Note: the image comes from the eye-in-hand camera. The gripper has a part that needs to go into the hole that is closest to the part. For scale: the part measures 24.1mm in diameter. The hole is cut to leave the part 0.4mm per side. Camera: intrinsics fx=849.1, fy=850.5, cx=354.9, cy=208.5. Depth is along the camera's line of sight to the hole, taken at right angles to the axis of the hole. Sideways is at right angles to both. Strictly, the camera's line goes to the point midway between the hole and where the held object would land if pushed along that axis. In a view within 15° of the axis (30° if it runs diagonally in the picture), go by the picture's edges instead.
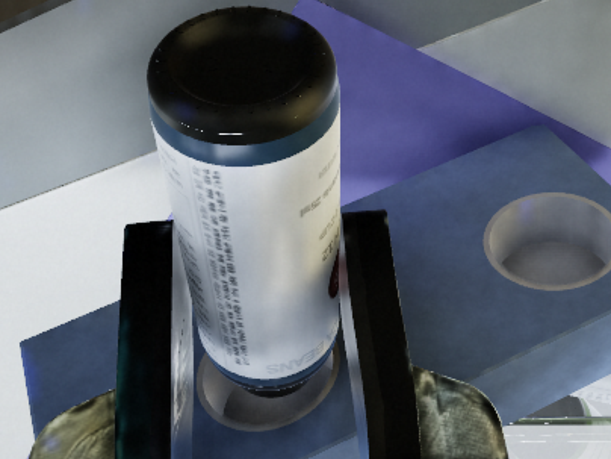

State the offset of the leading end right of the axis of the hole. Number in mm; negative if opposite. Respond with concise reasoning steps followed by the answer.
Leading end at (273, 358), hole at (267, 367)
Gap along the axis ≈ 3.0 mm
Pushed straight in, it lands at (277, 368)
Its miss has a component of 8.4 px right
Scale that way ≈ 5.43 px/mm
Offset = 8.4 / 5.43 = 1.5 mm
So: 1.5

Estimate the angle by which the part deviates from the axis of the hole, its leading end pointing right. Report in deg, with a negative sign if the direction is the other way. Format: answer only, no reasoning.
-8

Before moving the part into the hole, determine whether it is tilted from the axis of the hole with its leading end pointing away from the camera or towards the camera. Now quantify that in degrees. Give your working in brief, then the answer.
If it were straight, the part would be seen about 40° from end-on
It's seen about 31° from end-on
Its back end leans 40 - 31 = 9° towards the camera, so its leading end points away from the camera
So: away, 9°

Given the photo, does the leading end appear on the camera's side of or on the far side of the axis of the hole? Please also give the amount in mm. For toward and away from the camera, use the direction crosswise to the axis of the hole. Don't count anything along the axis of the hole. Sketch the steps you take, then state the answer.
Leading end at (273, 358), hole at (267, 367)
Gap along the axis ≈ 3.0 mm
Pushed straight in, it lands at (277, 368)
Its miss has a component of 4.9 px towards the camera
Scale that way ≈ 4.19 px/mm
Offset = 4.9 / 4.19 = 1.2 mm
So: camera's side, 1.2 mm
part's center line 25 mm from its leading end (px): (265, 278)
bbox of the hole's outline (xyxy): [202, 315, 332, 425]
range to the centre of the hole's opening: 16.2 cm
